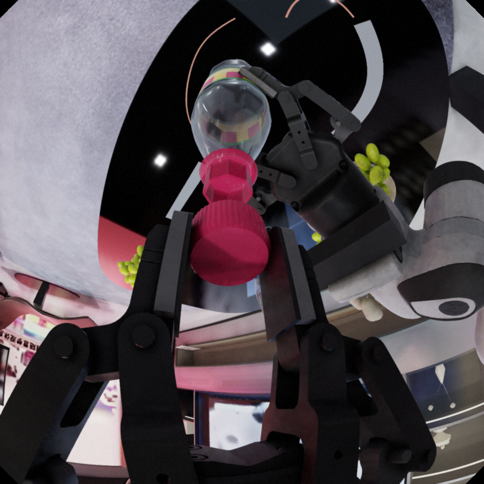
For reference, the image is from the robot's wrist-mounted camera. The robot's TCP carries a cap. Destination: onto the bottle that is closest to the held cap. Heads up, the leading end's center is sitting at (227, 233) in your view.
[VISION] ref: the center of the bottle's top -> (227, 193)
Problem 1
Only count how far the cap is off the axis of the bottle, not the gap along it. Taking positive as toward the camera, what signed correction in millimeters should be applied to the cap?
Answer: -4.7 mm

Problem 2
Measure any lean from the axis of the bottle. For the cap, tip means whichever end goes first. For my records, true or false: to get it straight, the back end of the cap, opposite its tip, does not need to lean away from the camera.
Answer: False
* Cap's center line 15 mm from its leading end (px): (229, 258)
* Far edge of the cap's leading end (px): (227, 261)
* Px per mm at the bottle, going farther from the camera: 1.5
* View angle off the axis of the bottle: 43°
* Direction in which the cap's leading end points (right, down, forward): [-0.10, -0.61, 0.79]
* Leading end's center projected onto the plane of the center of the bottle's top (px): (228, 186)
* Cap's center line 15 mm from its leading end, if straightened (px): (227, 266)
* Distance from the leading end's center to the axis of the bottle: 4.7 mm
